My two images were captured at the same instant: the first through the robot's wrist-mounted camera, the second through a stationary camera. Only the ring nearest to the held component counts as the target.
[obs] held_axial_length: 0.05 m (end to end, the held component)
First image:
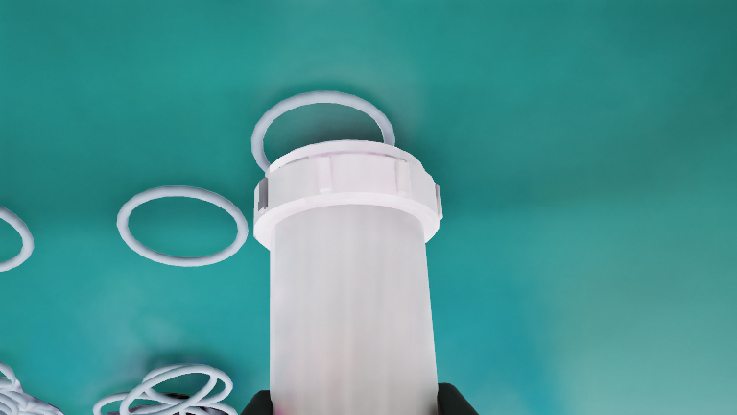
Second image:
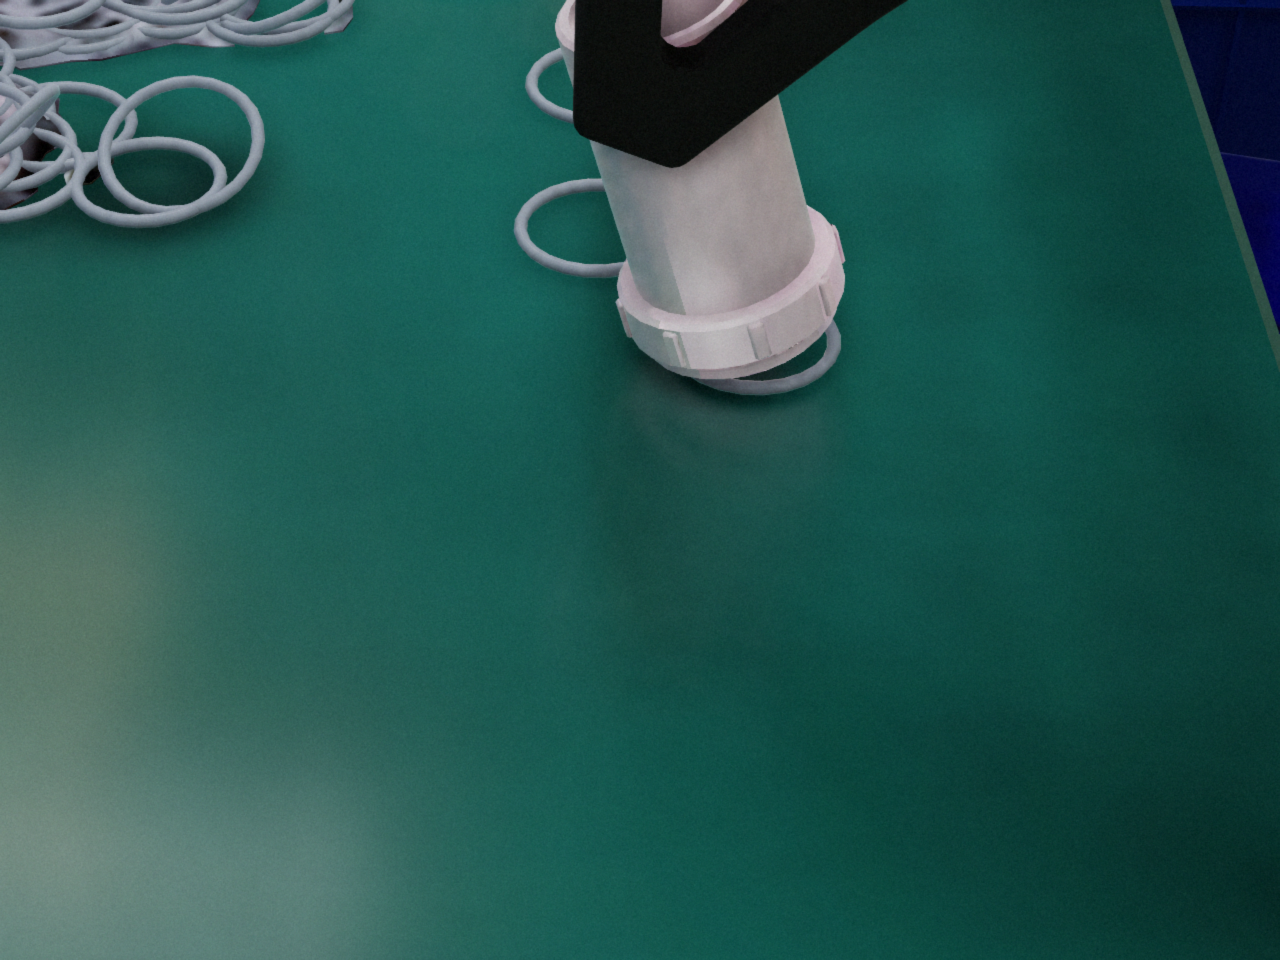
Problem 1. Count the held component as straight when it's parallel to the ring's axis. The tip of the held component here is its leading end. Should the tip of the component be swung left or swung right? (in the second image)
It should be swung left.
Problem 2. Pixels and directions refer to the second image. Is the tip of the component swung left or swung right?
It's swung right.
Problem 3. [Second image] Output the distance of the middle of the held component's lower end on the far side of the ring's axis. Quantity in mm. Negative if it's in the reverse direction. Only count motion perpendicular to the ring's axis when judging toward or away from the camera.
-3.5
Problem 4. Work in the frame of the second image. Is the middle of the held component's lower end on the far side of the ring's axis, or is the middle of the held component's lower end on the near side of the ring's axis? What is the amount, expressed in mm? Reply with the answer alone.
3.5 mm to the near side
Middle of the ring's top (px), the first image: (323, 149)
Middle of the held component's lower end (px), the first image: (344, 176)
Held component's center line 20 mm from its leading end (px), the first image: (349, 291)
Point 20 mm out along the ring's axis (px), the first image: (327, 246)
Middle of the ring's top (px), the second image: (753, 333)
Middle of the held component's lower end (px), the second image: (742, 320)
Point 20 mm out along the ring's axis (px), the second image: (758, 211)
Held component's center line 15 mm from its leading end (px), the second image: (716, 231)
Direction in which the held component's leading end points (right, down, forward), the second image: [0.25, 0.75, 0.61]
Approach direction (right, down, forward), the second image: [-0.01, 0.77, 0.63]
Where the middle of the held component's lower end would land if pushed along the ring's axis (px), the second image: (740, 348)
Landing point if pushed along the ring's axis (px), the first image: (343, 156)
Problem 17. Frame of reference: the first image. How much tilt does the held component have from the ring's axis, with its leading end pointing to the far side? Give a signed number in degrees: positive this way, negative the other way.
-15
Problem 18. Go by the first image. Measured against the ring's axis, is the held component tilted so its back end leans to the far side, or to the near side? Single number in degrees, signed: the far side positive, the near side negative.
15
